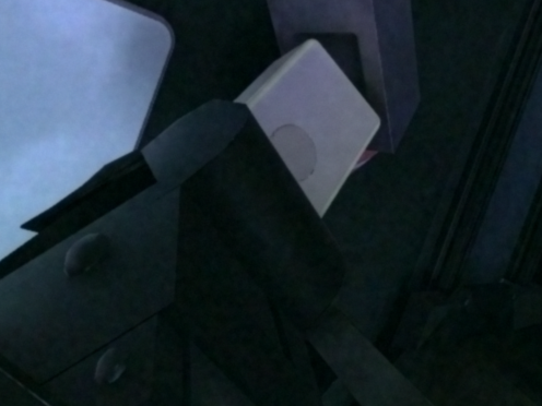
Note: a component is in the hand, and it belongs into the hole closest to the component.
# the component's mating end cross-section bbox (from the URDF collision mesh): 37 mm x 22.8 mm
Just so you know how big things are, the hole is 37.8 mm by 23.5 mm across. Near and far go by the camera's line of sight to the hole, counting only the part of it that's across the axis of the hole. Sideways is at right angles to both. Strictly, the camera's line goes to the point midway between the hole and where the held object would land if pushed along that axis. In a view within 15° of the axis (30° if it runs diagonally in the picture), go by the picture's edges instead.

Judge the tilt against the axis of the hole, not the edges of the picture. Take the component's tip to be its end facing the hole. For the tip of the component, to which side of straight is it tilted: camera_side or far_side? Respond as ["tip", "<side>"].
["tip", "camera_side"]

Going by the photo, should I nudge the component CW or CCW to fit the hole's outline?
Nudge it 29° CW.

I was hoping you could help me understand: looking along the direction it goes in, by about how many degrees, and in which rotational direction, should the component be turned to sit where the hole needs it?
29° clockwise

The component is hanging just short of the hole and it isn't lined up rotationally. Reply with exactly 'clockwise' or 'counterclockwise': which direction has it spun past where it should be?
counterclockwise

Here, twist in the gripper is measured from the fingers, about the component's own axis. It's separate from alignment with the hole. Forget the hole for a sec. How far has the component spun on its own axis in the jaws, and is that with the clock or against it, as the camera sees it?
13 degrees against the clock

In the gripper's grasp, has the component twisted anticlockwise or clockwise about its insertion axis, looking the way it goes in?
Anticlockwise

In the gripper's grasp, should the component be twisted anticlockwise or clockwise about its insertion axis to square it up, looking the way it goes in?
Clockwise
